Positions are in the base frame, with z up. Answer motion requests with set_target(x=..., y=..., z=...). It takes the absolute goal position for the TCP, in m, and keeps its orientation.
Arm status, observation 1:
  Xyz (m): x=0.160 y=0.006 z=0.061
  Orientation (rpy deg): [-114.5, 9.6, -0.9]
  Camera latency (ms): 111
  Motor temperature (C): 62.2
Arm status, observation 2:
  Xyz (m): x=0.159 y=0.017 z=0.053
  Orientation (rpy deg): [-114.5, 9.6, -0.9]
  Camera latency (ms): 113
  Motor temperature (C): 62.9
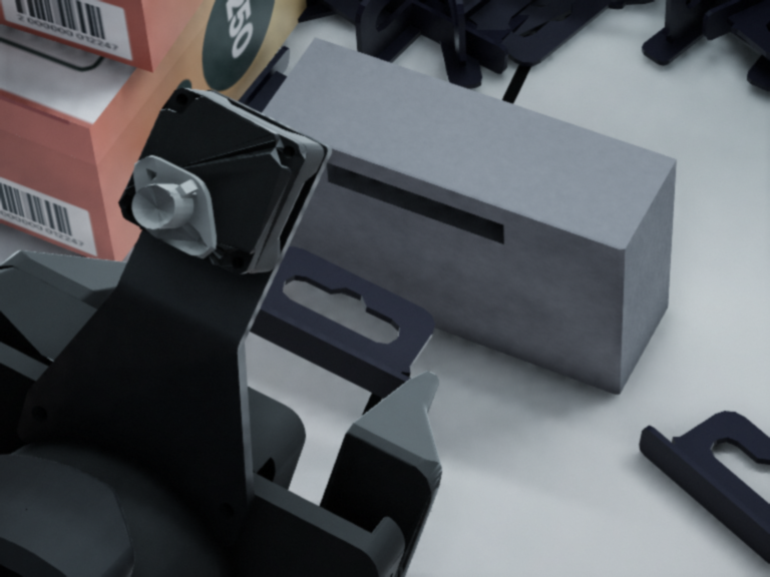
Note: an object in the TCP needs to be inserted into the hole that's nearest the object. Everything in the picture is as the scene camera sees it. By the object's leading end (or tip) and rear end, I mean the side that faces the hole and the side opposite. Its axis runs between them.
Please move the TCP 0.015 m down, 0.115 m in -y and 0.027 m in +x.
set_target(x=0.186, y=-0.098, z=0.038)
